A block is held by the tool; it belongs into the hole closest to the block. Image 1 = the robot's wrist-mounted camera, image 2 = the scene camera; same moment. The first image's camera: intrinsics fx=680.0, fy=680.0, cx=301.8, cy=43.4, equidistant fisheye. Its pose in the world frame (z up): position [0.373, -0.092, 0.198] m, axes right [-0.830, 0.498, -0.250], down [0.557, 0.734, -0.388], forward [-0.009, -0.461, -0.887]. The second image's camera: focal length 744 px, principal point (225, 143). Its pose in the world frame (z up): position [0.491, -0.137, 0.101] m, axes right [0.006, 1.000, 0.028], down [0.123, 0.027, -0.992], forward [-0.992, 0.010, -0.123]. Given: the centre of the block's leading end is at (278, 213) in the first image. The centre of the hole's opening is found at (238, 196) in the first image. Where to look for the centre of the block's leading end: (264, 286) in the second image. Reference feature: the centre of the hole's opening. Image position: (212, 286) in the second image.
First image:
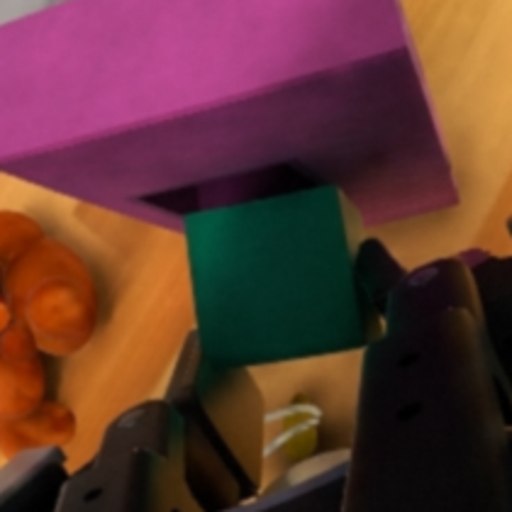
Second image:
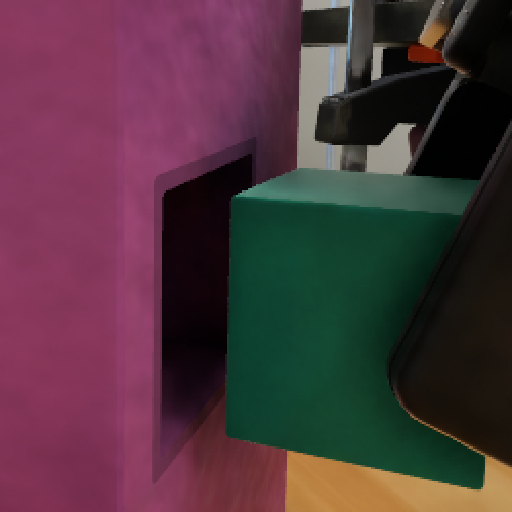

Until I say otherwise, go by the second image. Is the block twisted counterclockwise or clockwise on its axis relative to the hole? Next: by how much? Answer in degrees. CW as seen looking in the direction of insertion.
Clockwise, 3 deg
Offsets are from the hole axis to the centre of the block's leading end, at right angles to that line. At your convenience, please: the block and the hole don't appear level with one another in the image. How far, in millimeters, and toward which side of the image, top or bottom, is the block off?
Toward the top, 1.0 mm
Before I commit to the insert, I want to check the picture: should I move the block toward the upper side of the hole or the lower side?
Move it toward the lower side in the picture.
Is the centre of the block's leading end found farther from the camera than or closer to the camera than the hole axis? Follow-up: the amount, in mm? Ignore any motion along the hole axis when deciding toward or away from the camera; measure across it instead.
Farther, 7.2 mm
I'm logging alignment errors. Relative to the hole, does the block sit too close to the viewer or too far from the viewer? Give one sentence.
It sits too far from the viewer.
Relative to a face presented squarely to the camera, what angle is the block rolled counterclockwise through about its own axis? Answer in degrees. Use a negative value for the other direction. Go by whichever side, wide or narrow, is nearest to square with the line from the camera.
+17
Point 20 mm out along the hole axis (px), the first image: (254, 294)
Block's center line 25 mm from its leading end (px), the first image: (298, 337)
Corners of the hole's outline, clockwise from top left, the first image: (135, 198), (287, 162), (328, 193), (201, 222)
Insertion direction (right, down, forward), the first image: [-0.17, -0.88, 0.44]
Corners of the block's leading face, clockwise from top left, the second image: (229, 195), (297, 166), (290, 353), (222, 439)
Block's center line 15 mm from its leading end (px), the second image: (377, 301)
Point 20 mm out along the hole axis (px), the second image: (370, 309)
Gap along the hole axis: 4.8 mm
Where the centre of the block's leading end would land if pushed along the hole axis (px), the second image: (230, 281)
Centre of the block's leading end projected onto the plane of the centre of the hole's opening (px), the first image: (274, 190)
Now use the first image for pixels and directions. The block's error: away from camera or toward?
Toward the camera.
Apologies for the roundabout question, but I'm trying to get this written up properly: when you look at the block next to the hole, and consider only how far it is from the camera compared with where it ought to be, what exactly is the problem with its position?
It's too close to the camera
